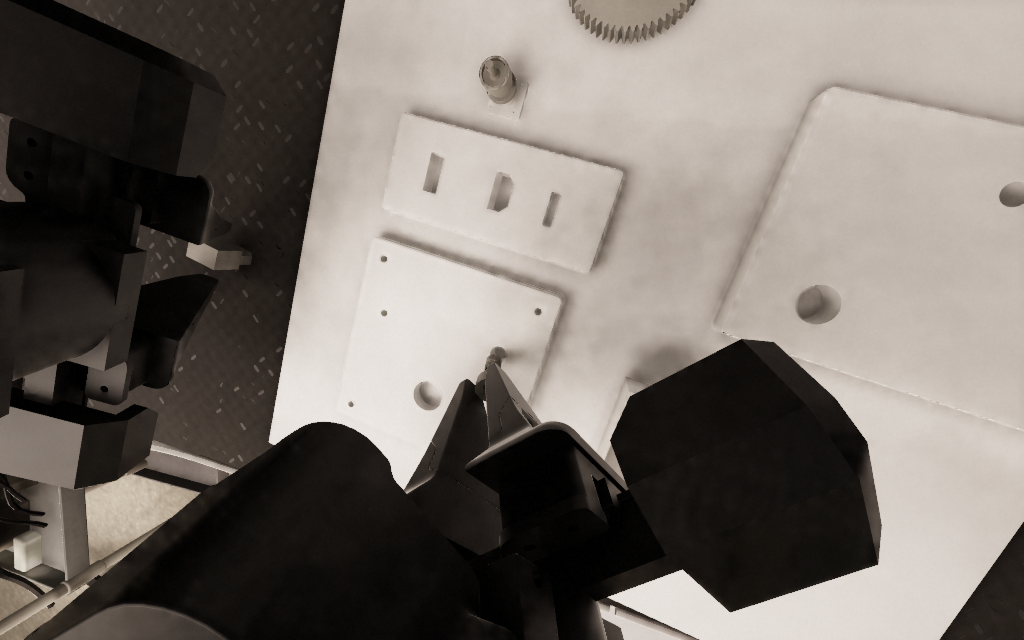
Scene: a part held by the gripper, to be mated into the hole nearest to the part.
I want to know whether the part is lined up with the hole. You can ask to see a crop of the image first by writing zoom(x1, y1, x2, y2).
zoom(440, 310, 540, 410)
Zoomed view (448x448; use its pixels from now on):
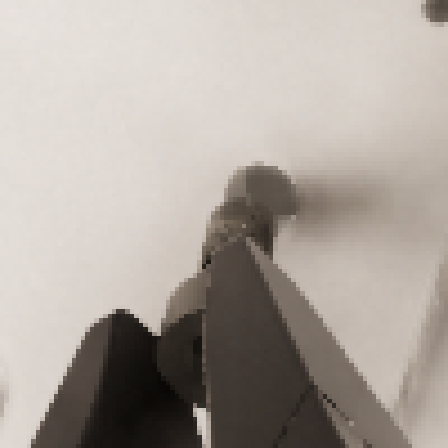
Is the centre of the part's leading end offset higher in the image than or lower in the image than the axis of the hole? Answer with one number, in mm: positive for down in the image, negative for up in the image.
+2.3
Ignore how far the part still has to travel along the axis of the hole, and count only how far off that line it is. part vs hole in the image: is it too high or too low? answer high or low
low
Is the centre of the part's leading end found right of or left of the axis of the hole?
left
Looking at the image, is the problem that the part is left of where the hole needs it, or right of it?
It's left of it.
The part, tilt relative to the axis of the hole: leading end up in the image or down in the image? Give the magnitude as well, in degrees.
Hard to tell from this view: somewhere between 31 degrees up and 13 degrees down. I'd look again from closer, or from another side.
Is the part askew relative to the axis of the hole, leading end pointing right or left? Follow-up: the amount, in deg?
Can't tell exactly from this view: probably between 30 degrees left and 14 degrees right. A closer look or another angle would help.
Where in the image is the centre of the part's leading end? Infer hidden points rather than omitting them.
(242, 226)
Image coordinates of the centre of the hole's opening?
(261, 200)
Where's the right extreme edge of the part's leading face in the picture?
(277, 225)
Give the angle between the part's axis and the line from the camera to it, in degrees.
29 degrees
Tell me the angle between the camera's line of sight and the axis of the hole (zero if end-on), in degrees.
21 degrees
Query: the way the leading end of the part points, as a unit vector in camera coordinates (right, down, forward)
[0.05, -0.39, 0.92]
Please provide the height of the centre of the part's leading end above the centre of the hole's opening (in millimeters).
3.9 mm
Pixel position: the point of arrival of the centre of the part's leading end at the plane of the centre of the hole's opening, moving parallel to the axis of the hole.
(251, 218)
